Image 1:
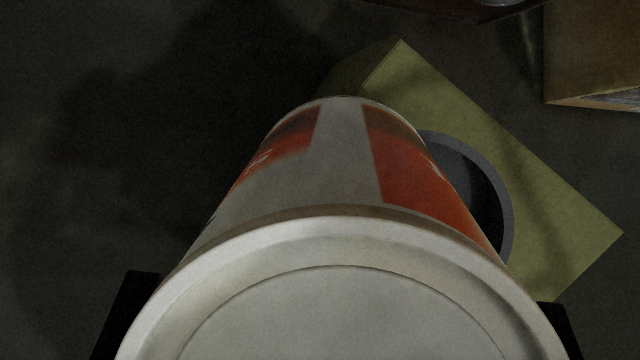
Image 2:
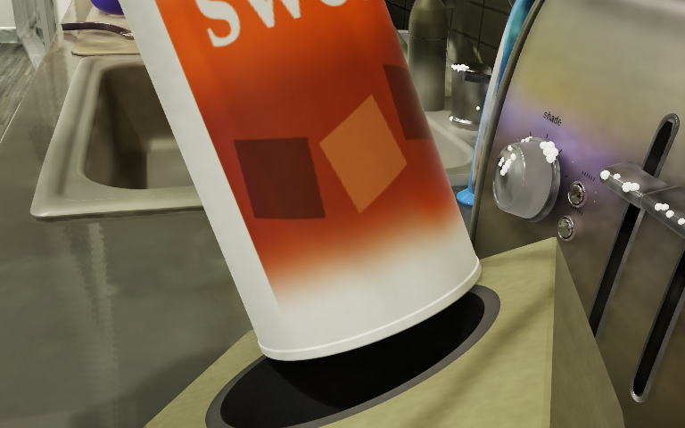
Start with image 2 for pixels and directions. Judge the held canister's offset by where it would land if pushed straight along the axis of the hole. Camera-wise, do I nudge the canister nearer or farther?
nearer
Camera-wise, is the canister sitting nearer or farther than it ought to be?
farther
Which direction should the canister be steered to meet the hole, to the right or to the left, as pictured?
It should be steered to the left.
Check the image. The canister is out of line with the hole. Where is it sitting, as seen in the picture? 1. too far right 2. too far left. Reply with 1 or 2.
1
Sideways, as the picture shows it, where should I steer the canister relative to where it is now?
Further left
